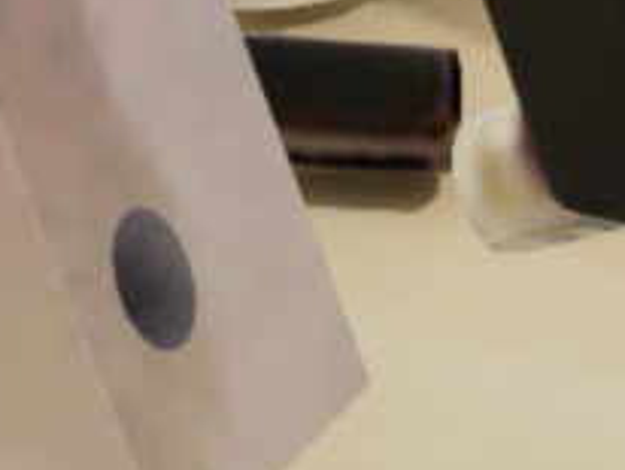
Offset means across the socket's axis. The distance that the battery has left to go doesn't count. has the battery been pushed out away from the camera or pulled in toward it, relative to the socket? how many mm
pushed out away from the camera, 1 mm

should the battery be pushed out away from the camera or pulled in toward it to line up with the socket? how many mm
pulled in toward the camera, 1 mm

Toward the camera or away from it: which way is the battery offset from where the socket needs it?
Away
